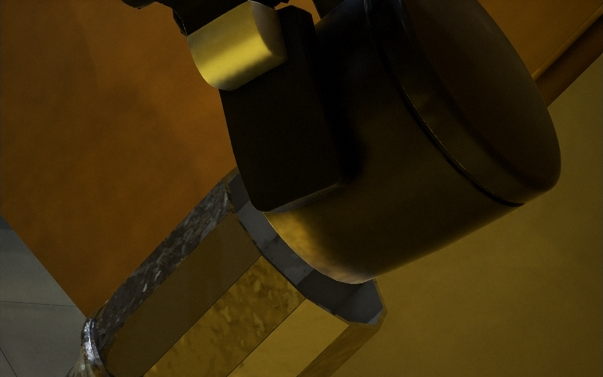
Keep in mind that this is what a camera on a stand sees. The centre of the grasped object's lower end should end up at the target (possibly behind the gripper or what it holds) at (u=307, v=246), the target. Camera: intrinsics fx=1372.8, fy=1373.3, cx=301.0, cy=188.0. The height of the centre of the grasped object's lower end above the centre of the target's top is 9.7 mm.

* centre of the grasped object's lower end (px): (306, 185)
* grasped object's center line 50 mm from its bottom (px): (484, 69)
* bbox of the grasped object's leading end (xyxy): [229, 89, 377, 285]
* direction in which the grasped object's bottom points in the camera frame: [-0.75, 0.49, 0.45]
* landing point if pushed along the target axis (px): (278, 214)
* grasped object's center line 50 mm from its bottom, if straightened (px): (459, 27)
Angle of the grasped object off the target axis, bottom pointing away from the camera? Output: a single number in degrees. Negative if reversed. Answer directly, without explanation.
9
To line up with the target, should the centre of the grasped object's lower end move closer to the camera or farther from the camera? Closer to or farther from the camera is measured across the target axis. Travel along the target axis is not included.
closer
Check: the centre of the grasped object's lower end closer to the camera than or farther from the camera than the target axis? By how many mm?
farther, 1 mm
